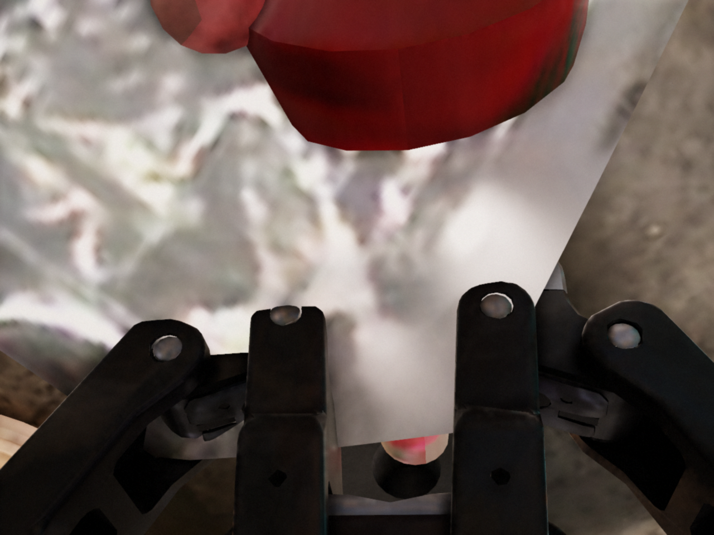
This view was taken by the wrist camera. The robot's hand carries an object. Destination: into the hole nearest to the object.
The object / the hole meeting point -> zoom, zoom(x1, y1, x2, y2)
zoom(320, 305, 550, 535)
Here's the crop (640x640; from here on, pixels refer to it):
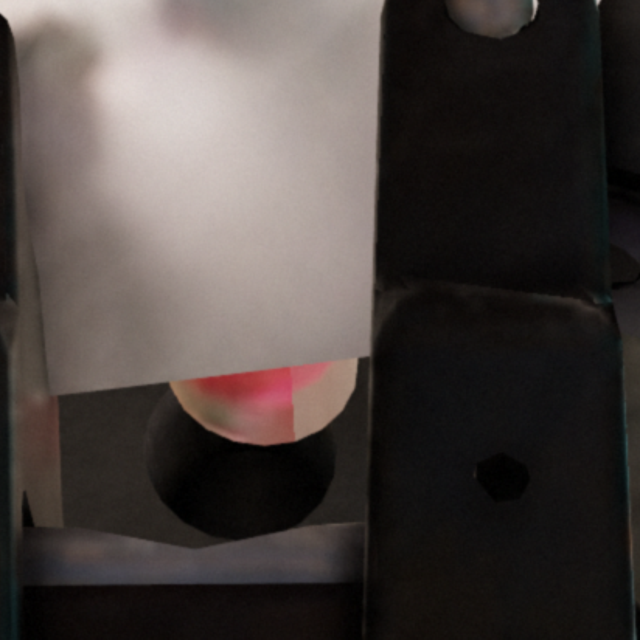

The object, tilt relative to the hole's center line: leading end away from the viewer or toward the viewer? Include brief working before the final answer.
If it were straight, the object would be seen about 24° from end-on
It's seen about 31° from end-on
Its rear end leans 31 - 24 = 7° away from the viewer, so its leading end points toward the viewer
Final answer: toward

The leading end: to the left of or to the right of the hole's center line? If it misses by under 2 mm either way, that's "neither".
right

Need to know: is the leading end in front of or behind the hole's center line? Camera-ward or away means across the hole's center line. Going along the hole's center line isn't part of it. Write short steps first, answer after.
Leading end at [261, 362], hole at [239, 449]
Gap along the axis ≈ 40.8 mm
Pushed straight in, it lands at [280, 506]
Its miss has a component of 62.3 px toward the viewer
Scale that way ≈ 8.33 px/mm
Offset = 62.3 / 8.33 = 7.5 mm
Final answer: in front

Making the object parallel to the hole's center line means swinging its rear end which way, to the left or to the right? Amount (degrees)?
1 degree left
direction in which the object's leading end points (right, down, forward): [0.10, 0.67, 0.74]
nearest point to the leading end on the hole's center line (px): [214, 300]
